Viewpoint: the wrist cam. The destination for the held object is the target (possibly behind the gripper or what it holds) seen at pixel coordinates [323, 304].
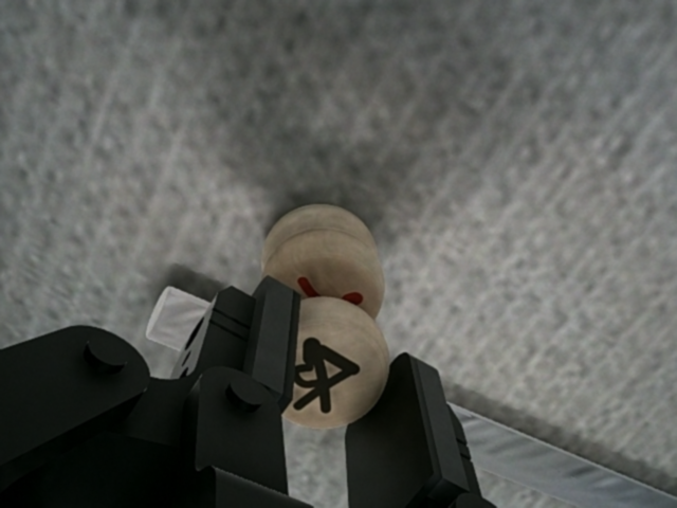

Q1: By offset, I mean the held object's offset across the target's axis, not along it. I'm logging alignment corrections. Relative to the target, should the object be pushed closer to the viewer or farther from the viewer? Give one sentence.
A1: It should be pushed closer to the viewer.
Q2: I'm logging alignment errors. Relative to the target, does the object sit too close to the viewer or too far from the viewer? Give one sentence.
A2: It sits too far from the viewer.
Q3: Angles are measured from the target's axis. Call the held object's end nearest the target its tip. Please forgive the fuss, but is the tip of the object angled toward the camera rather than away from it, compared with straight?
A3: No
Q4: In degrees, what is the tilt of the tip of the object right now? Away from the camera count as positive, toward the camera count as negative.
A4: +11°
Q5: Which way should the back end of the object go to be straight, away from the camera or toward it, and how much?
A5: Away from the camera, 11 degrees.
